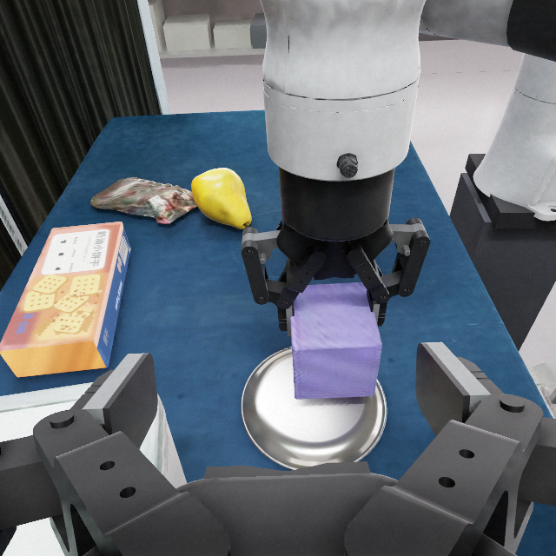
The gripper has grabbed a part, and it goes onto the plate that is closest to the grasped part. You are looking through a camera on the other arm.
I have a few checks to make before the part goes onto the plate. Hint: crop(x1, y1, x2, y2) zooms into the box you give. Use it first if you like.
crop(210, 240, 460, 490)
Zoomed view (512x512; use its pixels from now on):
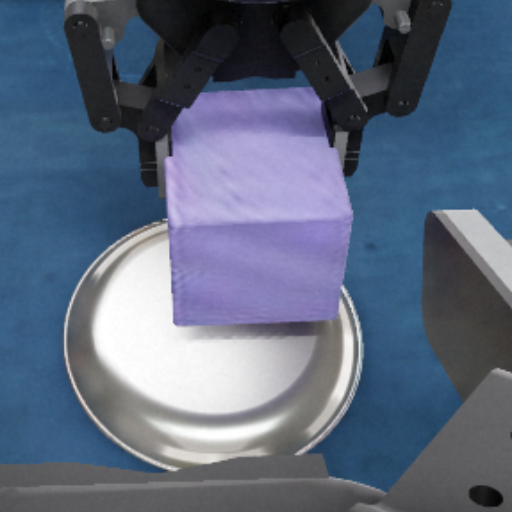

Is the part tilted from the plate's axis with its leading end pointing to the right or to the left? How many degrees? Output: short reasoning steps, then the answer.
Leading end at (246, 256)
50 mm back along its center line: (250, 183)
If it were straight, that would be at (251, 184)
The difference has a component of 1.6 px to the left
At about 2.41 px/mm, that's 1.6 / 2.41 = 0.7 mm
Its top leans asin(0.7 / 50) = 1° that way, so its leading end points to the right
Answer: Right, 1 degree

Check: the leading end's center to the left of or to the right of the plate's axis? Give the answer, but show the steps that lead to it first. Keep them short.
Leading end at (246, 256), plate at (211, 315)
Gap along the axis ≈ 24.8 mm
Pushed straight on, it lands at (244, 287)
Its miss has a component of 30.8 px to the right
Scale that way ≈ 2.15 px/mm
Offset = 30.8 / 2.15 = 14.3 mm
Answer: Right

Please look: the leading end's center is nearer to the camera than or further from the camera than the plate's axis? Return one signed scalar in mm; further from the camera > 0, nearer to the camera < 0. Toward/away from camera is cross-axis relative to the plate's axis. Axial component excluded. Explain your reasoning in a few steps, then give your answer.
Leading end at (246, 256), plate at (211, 315)
Gap along the axis ≈ 24.8 mm
Pushed straight on, it lands at (244, 287)
Its miss has a component of 30.3 px further from the camera
Scale that way ≈ 1.82 px/mm
Offset = 30.3 / 1.82 = 16.6 mm
Answer: +16.6

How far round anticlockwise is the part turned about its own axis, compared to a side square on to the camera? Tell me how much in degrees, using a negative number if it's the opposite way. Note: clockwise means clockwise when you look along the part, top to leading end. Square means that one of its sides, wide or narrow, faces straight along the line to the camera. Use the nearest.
+8
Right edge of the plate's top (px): (332, 325)
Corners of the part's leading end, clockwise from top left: (166, 198), (310, 192), (337, 321), (173, 328)
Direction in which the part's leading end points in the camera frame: [0.05, 0.74, 0.67]
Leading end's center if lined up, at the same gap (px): (212, 284)
